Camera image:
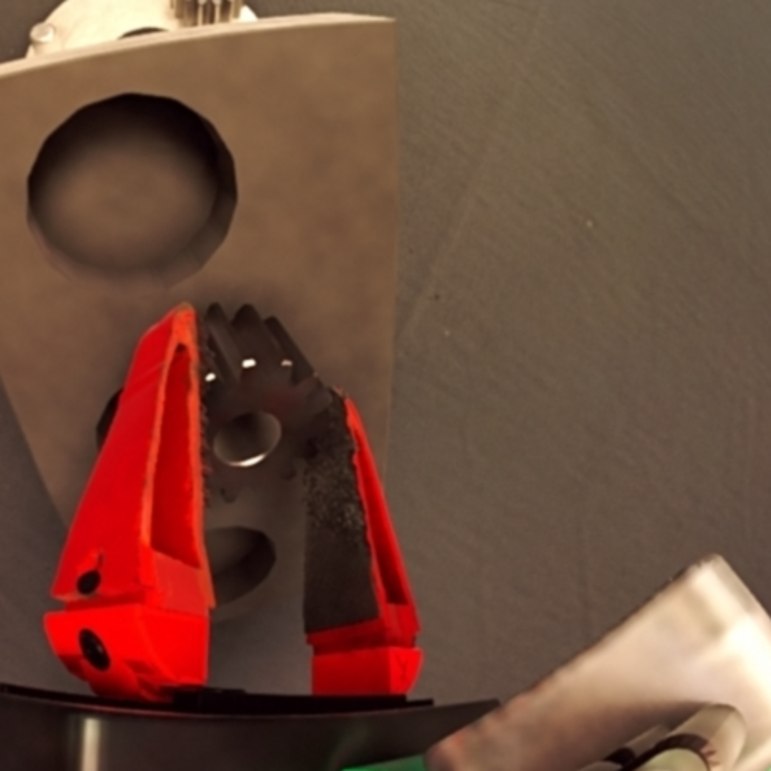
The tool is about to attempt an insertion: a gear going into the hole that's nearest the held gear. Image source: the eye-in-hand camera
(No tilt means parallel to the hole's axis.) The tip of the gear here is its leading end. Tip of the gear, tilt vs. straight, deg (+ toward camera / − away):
2°

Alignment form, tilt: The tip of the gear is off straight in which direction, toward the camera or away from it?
The tip is off straight by 2° toward the camera.

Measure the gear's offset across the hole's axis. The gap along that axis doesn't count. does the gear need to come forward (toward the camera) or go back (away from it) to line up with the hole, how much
back, 17 mm

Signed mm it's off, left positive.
-14 mm

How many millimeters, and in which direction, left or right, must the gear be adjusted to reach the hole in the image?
14 mm, left

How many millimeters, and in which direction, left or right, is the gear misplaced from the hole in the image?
14 mm, right
